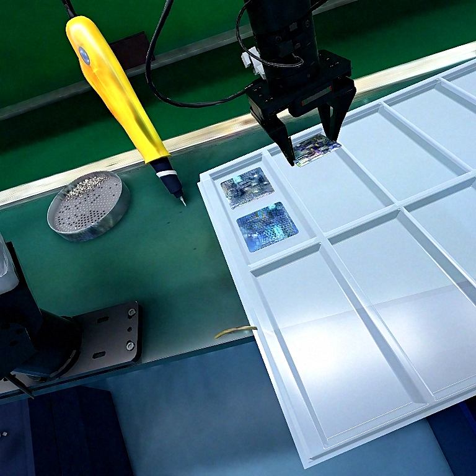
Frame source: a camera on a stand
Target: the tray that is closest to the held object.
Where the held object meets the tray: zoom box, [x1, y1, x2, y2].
[186, 40, 476, 330]
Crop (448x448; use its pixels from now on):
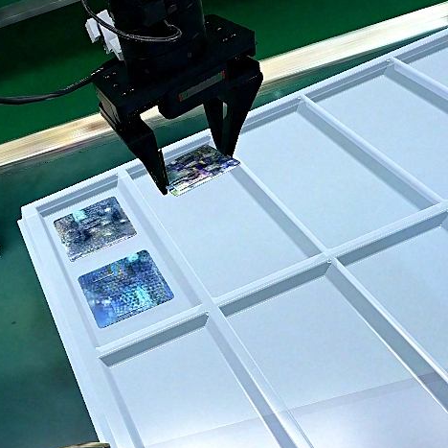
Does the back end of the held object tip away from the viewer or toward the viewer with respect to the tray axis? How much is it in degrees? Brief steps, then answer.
If it were straight, the held object would be seen about 50° from end-on
It's seen about 66° from end-on
Its back end leans 66 - 50 = 16° away from the viewer, so its lower end points toward the viewer
Answer: away, 16 degrees
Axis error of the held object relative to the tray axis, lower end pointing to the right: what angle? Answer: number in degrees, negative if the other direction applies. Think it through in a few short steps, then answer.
Lower end at [192, 169]
10 mm back along its center line: [189, 158]
If it were straight, that would be at [192, 159]
The difference has a component of 2.9 px to the left
At about 1.22 px/mm, that's 2.9 / 1.22 = 2.4 mm
Its back end leans asin(2.4 / 10) = 14° that way, so its lower end points to the right
Answer: 14
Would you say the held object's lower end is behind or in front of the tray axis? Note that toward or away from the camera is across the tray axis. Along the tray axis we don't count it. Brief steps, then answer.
Lower end at [192, 169], tray at [211, 205]
Gap along the axis ≈ 20.7 mm
Pushed straight in, it lands at [192, 187]
Its miss has a component of 18.7 px away from the viewer
Scale that way ≈ 0.81 px/mm
Offset = 18.7 / 0.81 = 23.1 mm
Answer: behind
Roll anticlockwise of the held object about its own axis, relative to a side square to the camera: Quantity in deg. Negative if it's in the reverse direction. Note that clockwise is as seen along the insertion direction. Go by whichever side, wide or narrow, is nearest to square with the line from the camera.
18
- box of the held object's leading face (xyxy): [149, 144, 242, 197]
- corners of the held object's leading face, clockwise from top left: [149, 173], [206, 144], [242, 163], [176, 197]
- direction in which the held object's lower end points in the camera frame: [0.40, 0.72, 0.56]
